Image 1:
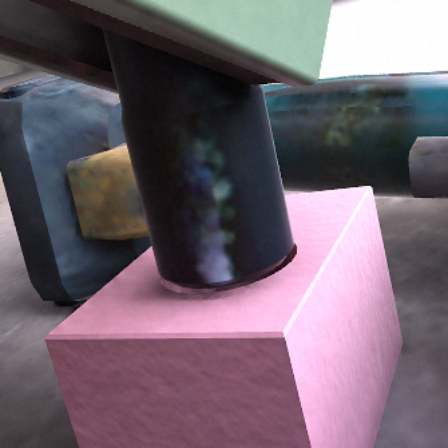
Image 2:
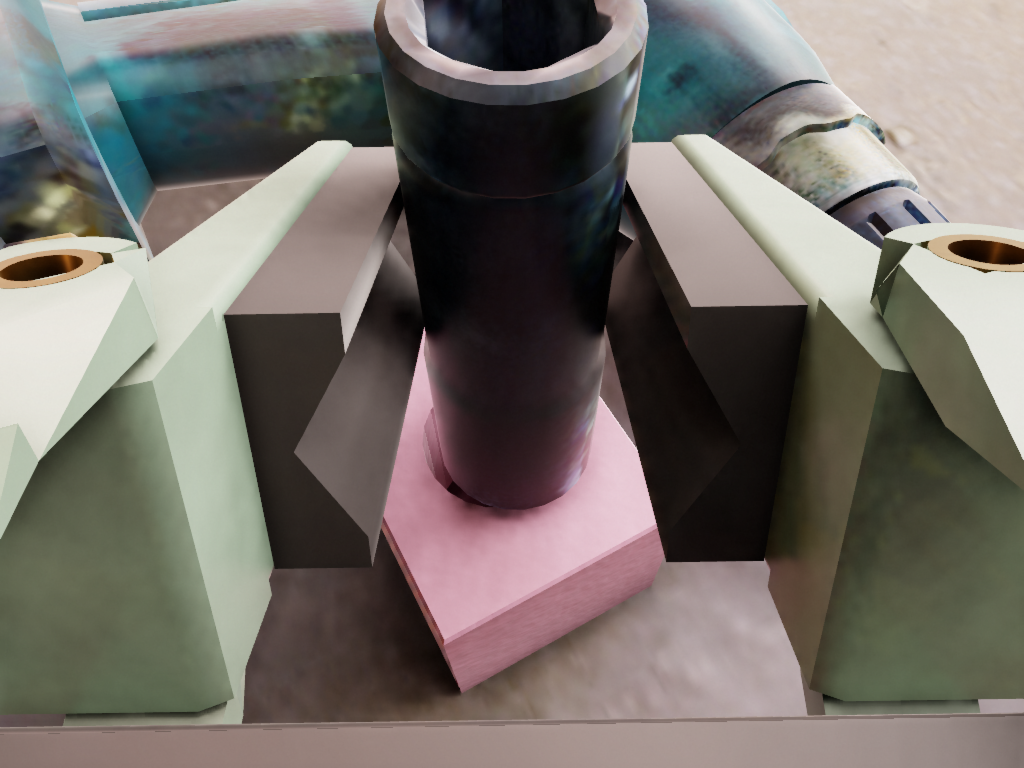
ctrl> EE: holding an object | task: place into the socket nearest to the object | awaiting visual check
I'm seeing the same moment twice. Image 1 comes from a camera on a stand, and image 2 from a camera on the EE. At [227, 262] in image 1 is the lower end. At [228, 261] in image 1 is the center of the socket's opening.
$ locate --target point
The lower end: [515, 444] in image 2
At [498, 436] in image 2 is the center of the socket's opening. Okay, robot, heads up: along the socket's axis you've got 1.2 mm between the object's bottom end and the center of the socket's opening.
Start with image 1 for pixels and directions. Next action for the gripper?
Move the object 3.5 mm away from the viewer. Then guide it straight in.
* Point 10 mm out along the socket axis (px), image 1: [215, 208]
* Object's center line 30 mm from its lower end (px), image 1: [188, 90]
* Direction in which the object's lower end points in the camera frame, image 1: [0.22, 0.96, 0.19]
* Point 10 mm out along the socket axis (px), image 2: [496, 405]
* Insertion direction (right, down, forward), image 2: [0.02, 0.51, 0.86]
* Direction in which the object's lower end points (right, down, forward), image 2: [0.01, 0.54, 0.84]
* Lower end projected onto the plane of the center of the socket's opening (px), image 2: [516, 448]
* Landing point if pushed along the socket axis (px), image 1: [228, 269]
